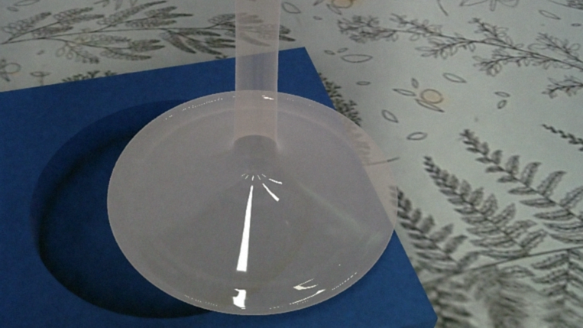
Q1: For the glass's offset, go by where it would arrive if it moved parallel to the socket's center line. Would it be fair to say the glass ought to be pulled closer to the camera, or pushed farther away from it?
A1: pushed
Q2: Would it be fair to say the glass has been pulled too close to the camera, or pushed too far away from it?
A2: pulled
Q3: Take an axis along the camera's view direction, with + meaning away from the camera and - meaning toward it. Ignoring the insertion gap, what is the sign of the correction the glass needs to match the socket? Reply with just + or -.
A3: +
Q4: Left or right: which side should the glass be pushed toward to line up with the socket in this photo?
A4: left
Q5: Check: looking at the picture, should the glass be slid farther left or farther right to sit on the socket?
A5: Farther left
